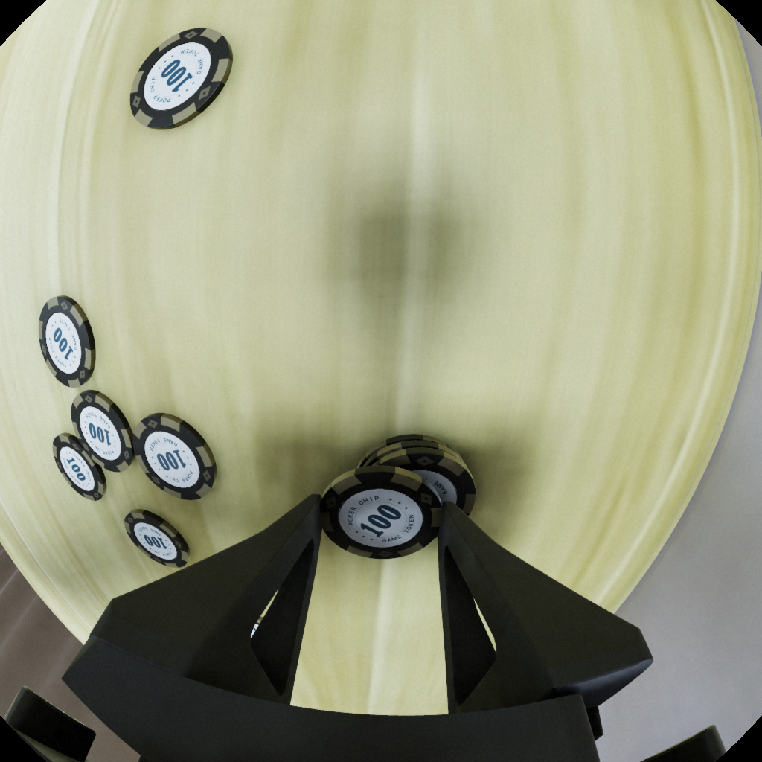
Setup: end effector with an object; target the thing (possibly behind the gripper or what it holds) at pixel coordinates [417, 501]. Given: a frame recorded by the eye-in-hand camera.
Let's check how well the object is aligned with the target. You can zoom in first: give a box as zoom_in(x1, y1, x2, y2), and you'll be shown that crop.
zoom_in(250, 310, 570, 630)
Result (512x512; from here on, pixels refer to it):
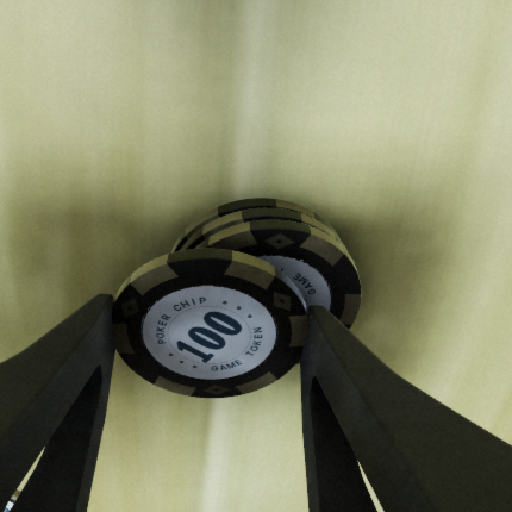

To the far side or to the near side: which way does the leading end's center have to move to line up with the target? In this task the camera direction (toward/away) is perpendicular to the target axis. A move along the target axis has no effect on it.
Near side

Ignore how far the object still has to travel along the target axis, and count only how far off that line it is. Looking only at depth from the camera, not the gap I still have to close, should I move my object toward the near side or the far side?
Toward the near side.
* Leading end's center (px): (209, 325)
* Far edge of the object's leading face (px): (213, 387)
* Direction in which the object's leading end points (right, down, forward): [0.03, -0.37, 0.93]
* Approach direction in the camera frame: [0.03, -0.36, 0.93]
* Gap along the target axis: 4.9 mm
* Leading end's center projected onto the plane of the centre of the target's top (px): (210, 310)
